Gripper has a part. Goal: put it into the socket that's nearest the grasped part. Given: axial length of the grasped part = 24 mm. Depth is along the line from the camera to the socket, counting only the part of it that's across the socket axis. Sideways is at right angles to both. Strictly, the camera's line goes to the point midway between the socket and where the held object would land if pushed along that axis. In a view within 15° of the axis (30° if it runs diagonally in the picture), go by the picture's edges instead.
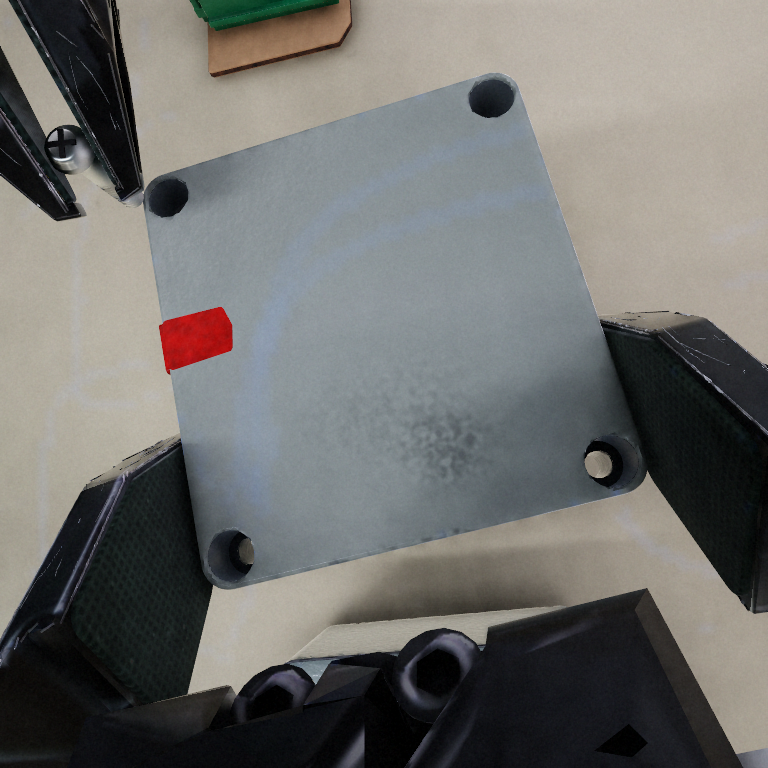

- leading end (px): (134, 198)
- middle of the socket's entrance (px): (167, 196)
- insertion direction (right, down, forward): [0.15, 0.17, 0.97]
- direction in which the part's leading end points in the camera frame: [0.02, 0.02, 1.00]
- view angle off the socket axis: 39.9°
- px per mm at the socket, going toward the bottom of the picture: 5.2
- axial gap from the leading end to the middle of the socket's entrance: 1.6 mm
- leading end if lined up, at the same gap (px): (163, 192)
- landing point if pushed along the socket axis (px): (139, 202)
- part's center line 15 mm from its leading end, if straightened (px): (81, 153)
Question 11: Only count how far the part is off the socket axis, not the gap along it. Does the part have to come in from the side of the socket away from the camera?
Yes
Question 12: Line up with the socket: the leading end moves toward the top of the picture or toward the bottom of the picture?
up
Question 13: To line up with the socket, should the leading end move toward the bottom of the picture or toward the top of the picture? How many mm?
4.5 mm up
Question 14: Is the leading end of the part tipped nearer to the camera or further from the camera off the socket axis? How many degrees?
12.0° further
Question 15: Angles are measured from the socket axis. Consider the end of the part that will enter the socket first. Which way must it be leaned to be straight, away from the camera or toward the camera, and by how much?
Toward the camera, 12.0°
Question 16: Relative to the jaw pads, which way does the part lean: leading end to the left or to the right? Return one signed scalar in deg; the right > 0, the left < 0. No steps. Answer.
9.0
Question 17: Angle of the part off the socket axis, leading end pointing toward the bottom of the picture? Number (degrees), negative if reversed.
-1.4
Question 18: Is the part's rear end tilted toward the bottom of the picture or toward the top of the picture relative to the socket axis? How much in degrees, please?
1.4° down
